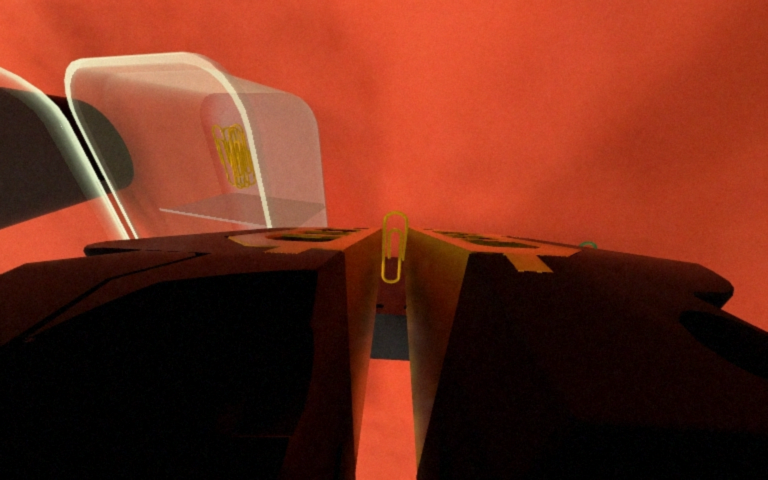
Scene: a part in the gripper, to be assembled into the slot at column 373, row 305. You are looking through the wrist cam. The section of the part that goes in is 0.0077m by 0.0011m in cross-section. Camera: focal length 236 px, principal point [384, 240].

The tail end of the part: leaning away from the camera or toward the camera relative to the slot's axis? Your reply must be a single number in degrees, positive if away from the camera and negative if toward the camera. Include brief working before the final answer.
If it were straight, the part would be seen about 53° from end-on
It's seen about 43° from end-on
Its tail end leans 53 - 43 = 10° toward the camera, so its leading end points away from the camera
Final answer: -10

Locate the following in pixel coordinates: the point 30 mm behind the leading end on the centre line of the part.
[393, 223]

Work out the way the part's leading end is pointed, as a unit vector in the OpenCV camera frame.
[-0.02, 0.80, 0.60]

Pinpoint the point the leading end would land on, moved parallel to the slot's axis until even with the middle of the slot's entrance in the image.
[389, 302]
